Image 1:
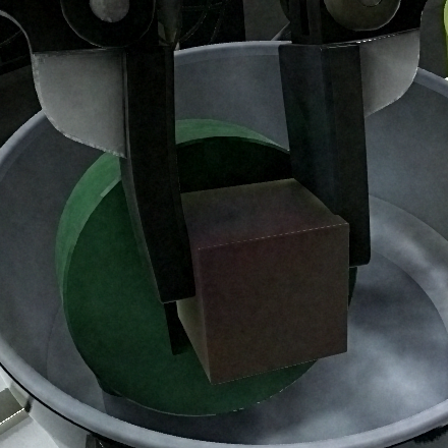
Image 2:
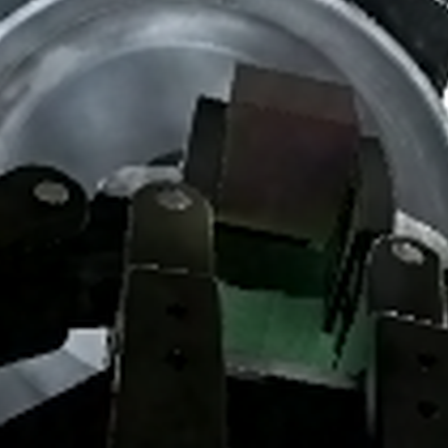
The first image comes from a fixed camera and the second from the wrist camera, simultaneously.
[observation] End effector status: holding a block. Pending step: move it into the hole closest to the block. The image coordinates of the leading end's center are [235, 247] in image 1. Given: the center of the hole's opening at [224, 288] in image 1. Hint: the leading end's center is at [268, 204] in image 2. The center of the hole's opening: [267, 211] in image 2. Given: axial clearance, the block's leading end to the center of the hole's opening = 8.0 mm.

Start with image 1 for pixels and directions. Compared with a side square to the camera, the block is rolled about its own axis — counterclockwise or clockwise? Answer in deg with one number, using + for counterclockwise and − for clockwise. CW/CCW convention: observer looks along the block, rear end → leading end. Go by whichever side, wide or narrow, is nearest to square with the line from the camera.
-30
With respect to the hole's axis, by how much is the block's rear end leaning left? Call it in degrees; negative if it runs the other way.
0
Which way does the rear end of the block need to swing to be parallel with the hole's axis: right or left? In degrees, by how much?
0°
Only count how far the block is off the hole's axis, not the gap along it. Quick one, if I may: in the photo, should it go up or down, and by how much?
Down, 11.7 mm
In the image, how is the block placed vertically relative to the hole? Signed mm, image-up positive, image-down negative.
+11.7 mm
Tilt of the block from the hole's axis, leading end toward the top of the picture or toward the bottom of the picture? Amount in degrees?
3° up
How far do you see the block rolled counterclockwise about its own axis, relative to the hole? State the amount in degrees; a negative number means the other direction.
-1
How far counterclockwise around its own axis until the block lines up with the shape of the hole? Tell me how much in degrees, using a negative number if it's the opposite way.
1
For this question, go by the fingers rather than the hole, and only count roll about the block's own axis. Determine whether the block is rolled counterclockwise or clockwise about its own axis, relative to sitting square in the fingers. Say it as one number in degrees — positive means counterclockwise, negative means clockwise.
-1
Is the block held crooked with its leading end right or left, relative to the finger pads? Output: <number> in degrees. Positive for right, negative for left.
-2
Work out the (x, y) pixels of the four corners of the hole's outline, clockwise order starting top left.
[153, 242], [277, 219], [286, 327], [172, 355]
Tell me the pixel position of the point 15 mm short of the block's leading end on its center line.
[260, 280]
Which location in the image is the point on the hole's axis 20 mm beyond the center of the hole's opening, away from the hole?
[254, 327]
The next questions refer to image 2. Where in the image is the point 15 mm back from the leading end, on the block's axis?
[284, 139]
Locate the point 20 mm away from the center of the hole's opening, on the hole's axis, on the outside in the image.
[286, 131]
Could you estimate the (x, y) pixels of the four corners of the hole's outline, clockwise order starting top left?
[214, 174], [322, 194], [327, 251], [206, 230]
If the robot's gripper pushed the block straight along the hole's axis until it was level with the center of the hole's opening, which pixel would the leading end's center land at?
[261, 237]
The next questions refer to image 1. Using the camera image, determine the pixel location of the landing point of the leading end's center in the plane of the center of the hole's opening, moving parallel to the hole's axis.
[224, 235]
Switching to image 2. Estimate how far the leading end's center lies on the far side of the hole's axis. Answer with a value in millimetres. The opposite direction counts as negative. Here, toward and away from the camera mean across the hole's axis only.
-11.7
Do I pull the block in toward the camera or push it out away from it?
Push it out away from the camera, 11.7 mm.
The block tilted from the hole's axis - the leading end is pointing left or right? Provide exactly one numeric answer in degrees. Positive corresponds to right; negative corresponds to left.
0
